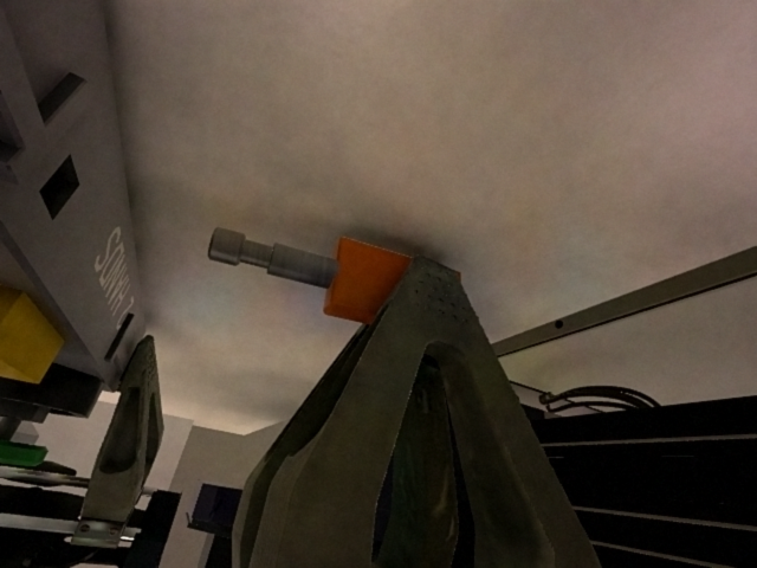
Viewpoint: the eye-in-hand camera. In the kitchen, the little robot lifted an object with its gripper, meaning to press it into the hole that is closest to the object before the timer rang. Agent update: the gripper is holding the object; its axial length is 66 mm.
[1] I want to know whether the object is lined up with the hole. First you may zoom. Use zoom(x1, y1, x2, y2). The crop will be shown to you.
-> zoom(0, 0, 440, 440)
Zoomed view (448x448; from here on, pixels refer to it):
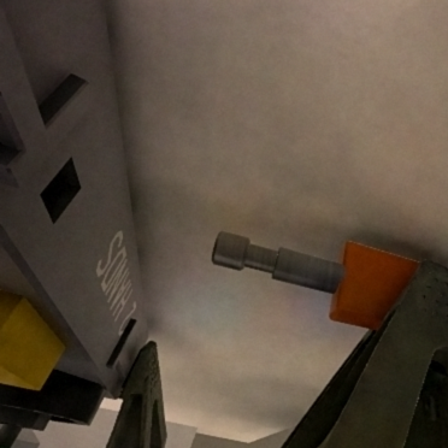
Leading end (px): (215, 246)
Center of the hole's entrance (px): (62, 191)
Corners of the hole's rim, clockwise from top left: (71, 155), (80, 187), (53, 224), (39, 194)
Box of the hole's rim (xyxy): [39, 155, 80, 224]
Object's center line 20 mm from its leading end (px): (303, 269)
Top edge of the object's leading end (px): (220, 229)
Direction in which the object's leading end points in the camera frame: [-0.92, -0.24, -0.32]
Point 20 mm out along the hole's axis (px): (180, 233)
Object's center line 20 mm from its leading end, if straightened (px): (300, 277)
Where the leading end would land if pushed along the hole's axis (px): (78, 197)
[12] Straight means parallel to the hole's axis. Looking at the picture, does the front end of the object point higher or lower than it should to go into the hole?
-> lower
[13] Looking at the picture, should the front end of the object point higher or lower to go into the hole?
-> higher
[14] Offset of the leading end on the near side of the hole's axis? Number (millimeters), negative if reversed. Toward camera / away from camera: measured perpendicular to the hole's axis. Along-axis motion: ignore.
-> -6.9
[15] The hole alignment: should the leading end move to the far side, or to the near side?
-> Near side
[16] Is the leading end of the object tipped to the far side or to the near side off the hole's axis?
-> Far side
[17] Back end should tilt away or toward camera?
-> away
